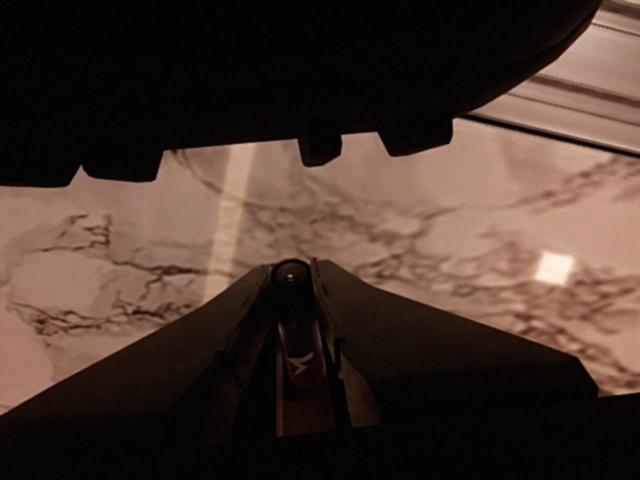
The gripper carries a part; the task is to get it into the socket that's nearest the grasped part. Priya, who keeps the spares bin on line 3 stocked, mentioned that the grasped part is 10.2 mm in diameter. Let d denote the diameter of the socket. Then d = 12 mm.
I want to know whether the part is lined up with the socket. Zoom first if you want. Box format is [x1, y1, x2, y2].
[200, 270, 360, 430]
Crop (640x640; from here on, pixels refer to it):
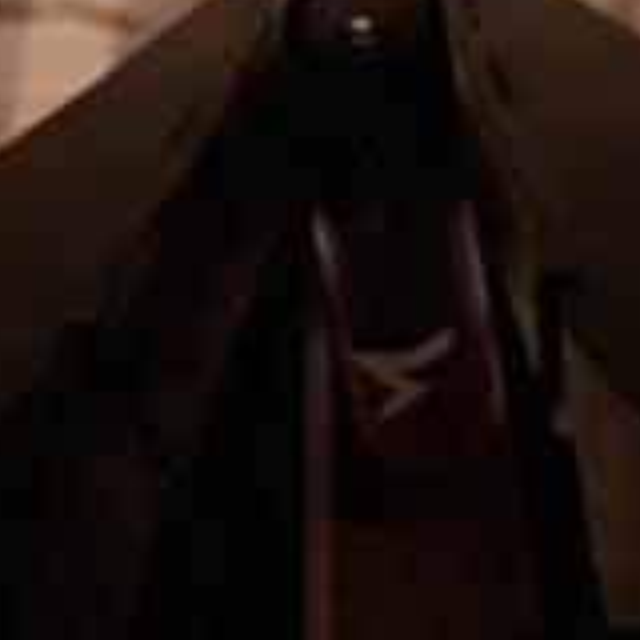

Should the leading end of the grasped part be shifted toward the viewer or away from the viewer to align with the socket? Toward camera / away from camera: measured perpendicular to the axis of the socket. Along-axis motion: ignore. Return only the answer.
toward

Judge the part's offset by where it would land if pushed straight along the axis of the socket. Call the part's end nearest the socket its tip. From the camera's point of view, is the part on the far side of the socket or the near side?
The far side

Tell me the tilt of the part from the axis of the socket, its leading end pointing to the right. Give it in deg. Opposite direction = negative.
-1

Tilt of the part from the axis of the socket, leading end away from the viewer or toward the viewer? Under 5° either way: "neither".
neither

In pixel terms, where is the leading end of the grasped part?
(430, 416)

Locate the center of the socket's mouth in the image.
(386, 449)

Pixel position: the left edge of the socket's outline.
(303, 469)

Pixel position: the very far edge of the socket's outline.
(371, 378)

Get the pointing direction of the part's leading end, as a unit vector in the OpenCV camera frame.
[0.07, 0.71, 0.70]

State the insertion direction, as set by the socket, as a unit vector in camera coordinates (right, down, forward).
[0.09, 0.72, 0.69]

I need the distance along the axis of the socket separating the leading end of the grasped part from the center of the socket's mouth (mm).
0.1

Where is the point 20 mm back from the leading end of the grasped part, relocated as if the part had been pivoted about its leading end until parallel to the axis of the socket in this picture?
(397, 252)

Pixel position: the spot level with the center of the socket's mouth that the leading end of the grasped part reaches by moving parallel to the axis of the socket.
(430, 417)

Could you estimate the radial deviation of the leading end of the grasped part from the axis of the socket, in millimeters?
3.9
